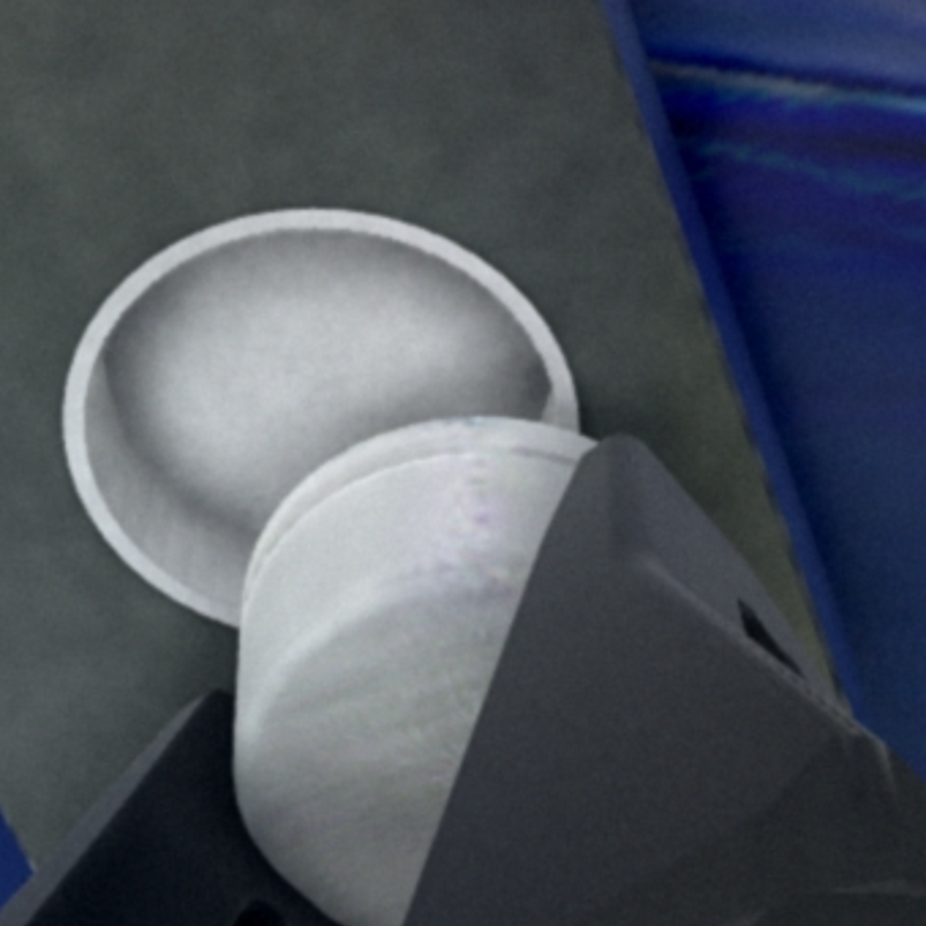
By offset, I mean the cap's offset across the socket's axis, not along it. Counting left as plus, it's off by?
-10.7 mm
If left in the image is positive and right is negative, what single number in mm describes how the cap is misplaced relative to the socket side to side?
-10.7 mm
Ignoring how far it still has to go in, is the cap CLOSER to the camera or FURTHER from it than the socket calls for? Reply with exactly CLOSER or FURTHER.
FURTHER
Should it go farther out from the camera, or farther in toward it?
Farther in toward the camera, 10.2 mm.
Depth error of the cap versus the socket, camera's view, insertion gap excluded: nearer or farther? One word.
farther
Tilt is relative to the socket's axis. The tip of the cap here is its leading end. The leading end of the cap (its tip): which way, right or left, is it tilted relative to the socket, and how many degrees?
Left, 2°
